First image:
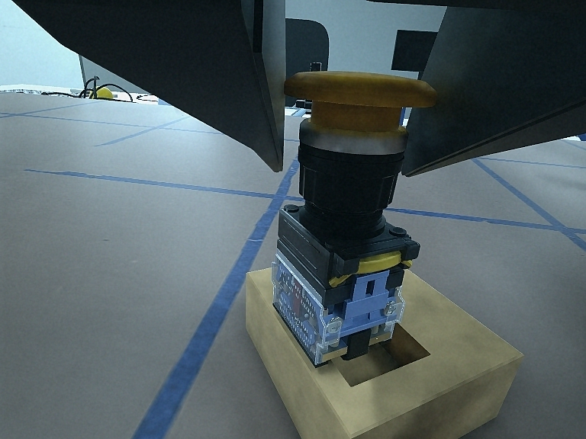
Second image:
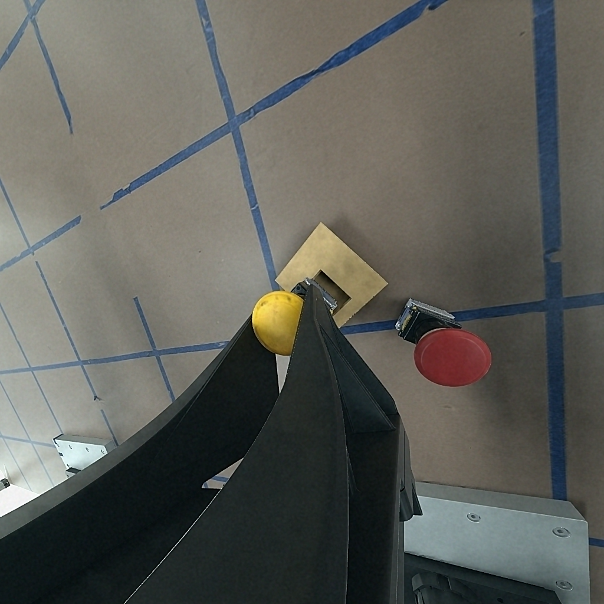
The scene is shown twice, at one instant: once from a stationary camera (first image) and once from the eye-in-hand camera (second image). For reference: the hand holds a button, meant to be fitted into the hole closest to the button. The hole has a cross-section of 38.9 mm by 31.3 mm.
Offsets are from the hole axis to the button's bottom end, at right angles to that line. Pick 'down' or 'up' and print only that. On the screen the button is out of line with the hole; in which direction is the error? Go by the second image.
down
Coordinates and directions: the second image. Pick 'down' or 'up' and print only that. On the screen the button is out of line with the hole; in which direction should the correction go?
up
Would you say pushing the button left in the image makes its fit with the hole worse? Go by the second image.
Yes
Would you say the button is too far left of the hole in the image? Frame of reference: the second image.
Yes
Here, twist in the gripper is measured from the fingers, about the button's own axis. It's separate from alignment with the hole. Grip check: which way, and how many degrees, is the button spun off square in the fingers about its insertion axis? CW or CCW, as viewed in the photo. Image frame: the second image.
CCW 25°
